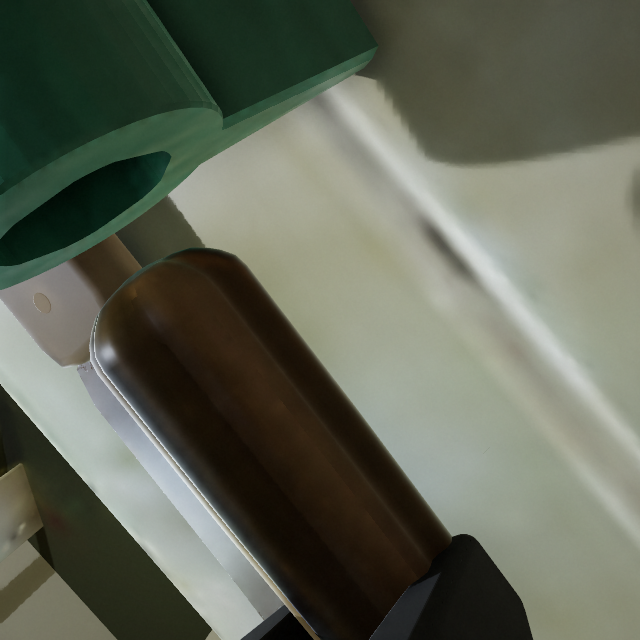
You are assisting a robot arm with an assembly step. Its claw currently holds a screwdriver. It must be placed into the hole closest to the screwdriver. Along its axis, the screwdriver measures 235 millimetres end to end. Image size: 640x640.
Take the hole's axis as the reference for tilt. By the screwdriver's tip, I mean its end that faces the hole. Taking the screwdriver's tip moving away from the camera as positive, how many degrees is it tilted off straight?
-4°
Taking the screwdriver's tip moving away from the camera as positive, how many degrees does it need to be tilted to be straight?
4°
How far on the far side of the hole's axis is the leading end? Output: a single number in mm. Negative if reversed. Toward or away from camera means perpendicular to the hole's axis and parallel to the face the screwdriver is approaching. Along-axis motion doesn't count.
-4.5
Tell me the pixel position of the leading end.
(134,274)
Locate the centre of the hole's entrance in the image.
(87,210)
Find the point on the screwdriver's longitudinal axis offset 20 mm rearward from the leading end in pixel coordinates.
(238,397)
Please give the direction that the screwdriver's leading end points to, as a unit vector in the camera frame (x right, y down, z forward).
[-0.60, -0.77, -0.19]
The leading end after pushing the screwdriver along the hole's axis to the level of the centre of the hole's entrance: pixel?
(82,201)
